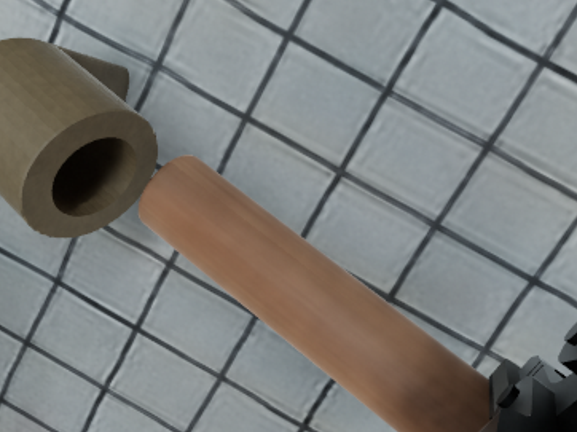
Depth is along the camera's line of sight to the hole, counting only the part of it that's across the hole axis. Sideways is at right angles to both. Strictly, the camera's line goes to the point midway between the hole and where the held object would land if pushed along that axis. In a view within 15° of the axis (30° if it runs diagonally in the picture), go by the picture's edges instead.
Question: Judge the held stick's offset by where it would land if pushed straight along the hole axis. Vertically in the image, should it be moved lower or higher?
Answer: Lower
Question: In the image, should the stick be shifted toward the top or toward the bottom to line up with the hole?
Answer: Toward the bottom
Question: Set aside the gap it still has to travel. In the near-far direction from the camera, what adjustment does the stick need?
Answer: Move it nearer the camera.
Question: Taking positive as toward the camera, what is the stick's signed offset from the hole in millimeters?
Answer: -4 mm
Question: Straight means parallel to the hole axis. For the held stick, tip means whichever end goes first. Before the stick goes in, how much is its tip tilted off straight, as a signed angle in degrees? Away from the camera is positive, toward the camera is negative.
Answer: -7.6°
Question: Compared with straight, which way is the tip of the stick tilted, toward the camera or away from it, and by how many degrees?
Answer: Toward the camera, 7.6°
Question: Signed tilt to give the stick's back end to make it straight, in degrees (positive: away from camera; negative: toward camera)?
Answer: -7.6°
